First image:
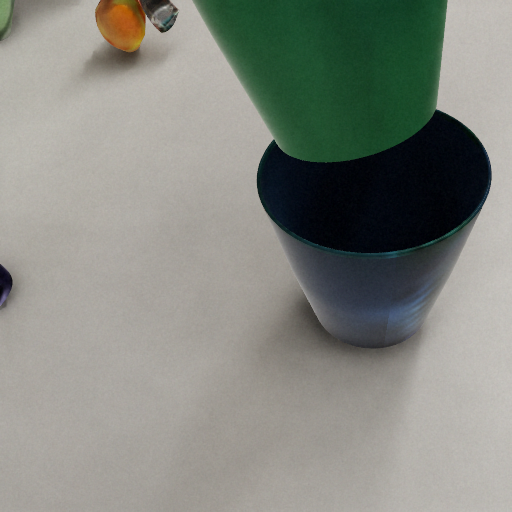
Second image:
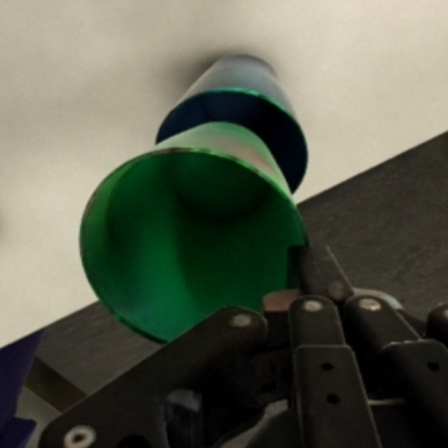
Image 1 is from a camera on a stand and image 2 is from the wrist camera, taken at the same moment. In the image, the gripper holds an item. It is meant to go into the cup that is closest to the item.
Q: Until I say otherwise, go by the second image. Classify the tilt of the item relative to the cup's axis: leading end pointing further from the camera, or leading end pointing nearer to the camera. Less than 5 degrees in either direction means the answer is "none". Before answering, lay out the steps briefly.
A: Leading end at (220, 174)
50 mm back along its center line: (205, 220)
If it were straight, that would be at (208, 244)
The difference has a component of 20.8 px nearer to the camera
At about 1.9 px/mm, that's 20.8 / 1.9 = 10.9 mm
Its tail end leans asin(10.9 / 50) = 13° that way, so its leading end points further from the camera
=> further
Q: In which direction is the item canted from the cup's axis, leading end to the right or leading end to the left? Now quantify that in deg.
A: 3 degrees right
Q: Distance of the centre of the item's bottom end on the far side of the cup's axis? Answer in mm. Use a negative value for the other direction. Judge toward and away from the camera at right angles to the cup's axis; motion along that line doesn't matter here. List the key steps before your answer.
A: The second image: leading end at (220, 174), cup at (229, 159)
The first image: leading end at (352, 115), cup at (369, 167)
Let g be the gap along the axis, d the offset away from the second image's camera, and s the offset to the right in the second image
s ≈ -3.4 mm
In the second image it looks 7.6 mm out along the axis: 0.54 g + 0.84 d + 0.01 s = 7.6
In the first image it looks 16.5 mm out along the axis: 0.74 g - 0.52 d + 0.42 s = 16.5
Solving: g = 21.1 mm, d = -4.5 mm
=> -4.5
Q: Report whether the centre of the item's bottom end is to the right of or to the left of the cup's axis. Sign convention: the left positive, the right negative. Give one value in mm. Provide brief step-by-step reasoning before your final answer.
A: Leading end at (220, 174), cup at (229, 159)
Gap along the axis ≈ 20.9 mm
Pushed straight in, it lands at (224, 151)
Its miss has a component of 6.5 px to the left
Scale that way ≈ 1.95 px/mm
Offset = 6.5 / 1.95 = 3.3 mm
=> 3.3
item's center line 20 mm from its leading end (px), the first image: (339, 56)
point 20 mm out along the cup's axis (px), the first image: (369, 119)
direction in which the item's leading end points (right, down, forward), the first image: [0.30, 0.72, 0.62]
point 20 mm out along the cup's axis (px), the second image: (226, 181)
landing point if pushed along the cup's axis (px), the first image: (353, 164)
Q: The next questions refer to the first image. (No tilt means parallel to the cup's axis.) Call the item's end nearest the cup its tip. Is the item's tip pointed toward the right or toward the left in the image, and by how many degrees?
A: Toward the right, 10°
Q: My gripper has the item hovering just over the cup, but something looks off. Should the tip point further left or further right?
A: Further left.
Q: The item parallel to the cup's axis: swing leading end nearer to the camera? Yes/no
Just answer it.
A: no
